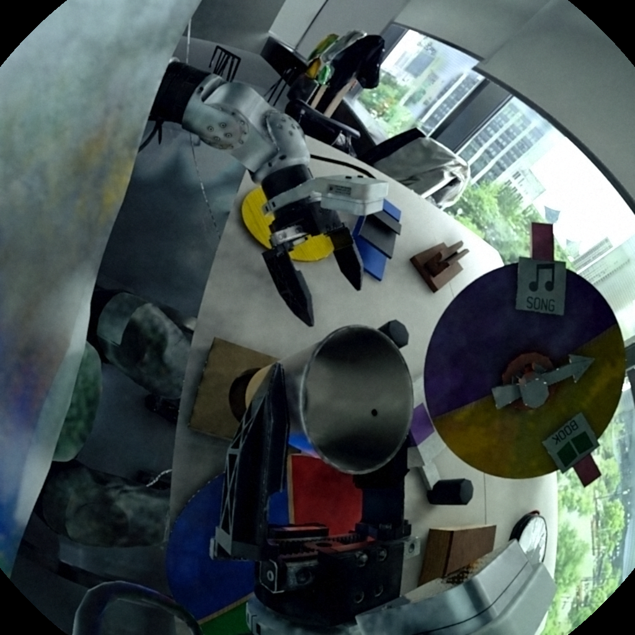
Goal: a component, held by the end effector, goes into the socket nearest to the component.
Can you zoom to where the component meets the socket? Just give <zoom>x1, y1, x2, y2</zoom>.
<zoom>170, 250, 400, 480</zoom>
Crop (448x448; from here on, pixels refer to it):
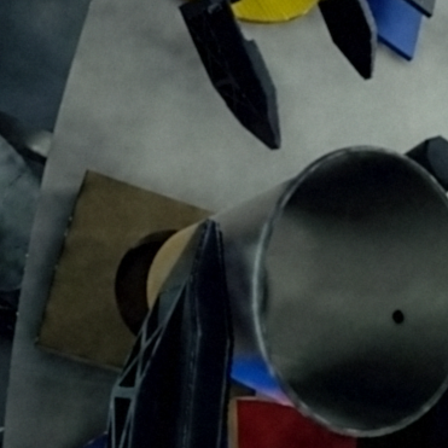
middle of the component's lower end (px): [210, 291]
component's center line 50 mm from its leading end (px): [296, 292]
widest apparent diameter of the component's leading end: 133 px
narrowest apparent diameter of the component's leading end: 121 px
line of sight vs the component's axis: 25 deg
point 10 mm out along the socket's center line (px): [185, 286]
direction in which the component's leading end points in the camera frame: [-0.55, 0.24, 0.80]
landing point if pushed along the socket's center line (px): [177, 308]
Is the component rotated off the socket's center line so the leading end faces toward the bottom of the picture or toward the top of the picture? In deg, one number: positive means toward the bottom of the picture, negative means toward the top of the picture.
-10
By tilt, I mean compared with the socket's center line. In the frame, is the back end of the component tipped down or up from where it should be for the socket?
down
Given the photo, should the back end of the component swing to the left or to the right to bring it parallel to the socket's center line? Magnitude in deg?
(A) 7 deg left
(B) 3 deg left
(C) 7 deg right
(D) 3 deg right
A
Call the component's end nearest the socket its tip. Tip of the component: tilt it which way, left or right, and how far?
7° to the right
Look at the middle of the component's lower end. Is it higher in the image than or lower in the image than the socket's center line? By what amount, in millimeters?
lower, 7 mm
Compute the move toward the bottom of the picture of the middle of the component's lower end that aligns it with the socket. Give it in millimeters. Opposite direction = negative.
-7
